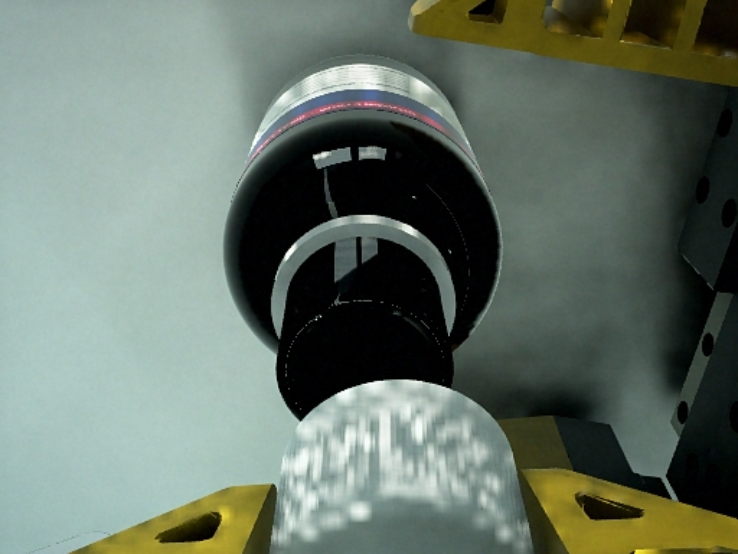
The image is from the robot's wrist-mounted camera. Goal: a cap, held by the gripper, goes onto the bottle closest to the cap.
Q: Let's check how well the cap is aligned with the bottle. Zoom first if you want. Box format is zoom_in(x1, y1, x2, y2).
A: zoom_in(250, 154, 650, 554)
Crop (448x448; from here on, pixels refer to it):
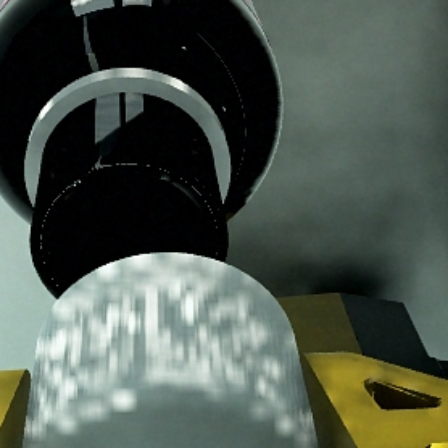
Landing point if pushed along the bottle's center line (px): [160, 284]
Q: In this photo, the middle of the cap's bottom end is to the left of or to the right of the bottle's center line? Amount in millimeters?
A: Right, 3.5 mm
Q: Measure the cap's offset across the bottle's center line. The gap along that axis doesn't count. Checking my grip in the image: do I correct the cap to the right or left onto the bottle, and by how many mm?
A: Left, 3.5 mm
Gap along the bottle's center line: 14.1 mm
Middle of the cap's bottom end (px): [166, 360]
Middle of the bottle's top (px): [129, 243]
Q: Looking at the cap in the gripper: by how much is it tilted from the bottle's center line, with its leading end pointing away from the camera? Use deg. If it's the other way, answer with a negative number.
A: -1.1
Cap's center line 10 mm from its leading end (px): [168, 429]
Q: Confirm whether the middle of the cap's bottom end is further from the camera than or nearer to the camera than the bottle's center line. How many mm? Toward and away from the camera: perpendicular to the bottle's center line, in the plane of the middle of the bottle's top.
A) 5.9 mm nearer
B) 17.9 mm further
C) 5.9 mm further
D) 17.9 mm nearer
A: C
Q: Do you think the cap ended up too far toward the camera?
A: No
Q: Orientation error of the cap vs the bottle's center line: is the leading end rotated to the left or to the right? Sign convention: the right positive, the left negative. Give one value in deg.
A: 1.3
